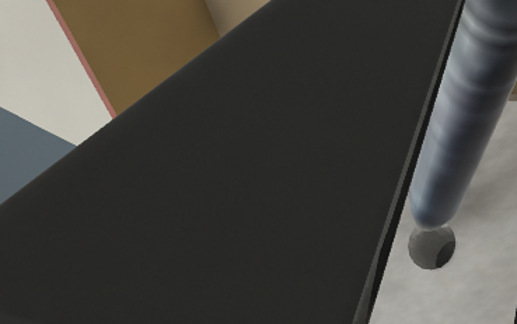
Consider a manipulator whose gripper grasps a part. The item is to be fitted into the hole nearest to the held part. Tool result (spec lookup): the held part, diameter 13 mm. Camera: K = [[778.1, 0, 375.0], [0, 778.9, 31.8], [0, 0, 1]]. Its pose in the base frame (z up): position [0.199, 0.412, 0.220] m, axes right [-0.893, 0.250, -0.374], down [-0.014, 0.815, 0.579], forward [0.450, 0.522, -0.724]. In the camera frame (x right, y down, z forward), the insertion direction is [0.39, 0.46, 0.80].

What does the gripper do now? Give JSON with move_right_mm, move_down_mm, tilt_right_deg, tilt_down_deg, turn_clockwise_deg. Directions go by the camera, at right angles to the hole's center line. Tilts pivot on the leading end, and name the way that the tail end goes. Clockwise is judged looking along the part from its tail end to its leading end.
{"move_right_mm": -1.9, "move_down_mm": 4.2, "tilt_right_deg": -26, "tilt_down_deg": 1, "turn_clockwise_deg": 0}

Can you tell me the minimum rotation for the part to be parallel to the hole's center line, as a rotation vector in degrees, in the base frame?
[-7, 12, 22]

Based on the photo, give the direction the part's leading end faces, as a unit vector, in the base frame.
[0.42, 0.85, -0.30]

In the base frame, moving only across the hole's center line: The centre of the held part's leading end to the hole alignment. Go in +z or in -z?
+z

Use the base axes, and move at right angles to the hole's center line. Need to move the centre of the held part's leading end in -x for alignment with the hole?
no

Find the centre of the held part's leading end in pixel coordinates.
[426, 219]

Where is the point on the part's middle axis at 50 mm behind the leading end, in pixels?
[452, 147]

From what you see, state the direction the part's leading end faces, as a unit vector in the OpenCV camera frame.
[-0.05, 0.52, 0.86]

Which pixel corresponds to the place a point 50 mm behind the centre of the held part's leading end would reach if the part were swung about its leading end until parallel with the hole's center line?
[349, 158]

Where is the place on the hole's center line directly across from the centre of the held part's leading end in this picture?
[420, 236]

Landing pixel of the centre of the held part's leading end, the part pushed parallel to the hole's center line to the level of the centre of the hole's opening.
[437, 228]
